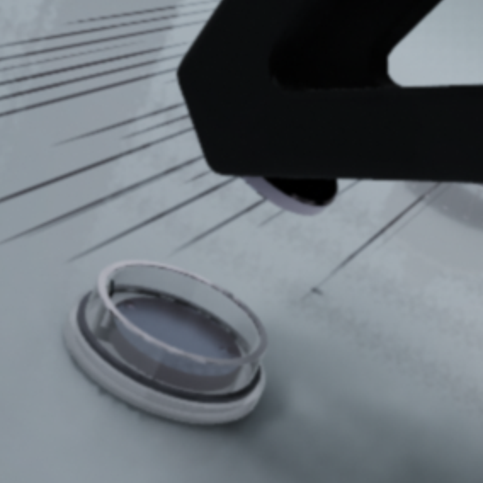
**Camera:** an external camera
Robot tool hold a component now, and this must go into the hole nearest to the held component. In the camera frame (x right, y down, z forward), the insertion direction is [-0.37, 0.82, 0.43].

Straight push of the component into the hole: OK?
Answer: No. Swing the component's upper end 18° left and 9° away from the camera, pivoting on its lower end. Move the component 1.9 mm left. Then slide it straight in.
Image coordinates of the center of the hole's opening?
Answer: (183, 309)
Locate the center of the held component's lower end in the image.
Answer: (265, 160)
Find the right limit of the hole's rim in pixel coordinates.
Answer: (257, 342)
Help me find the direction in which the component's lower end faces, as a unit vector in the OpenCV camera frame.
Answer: [-0.61, 0.58, 0.54]
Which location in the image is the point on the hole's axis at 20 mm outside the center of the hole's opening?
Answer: (238, 185)
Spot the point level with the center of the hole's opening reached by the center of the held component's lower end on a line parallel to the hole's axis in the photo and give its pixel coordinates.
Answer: (195, 316)
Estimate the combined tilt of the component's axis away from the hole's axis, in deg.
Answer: 20°
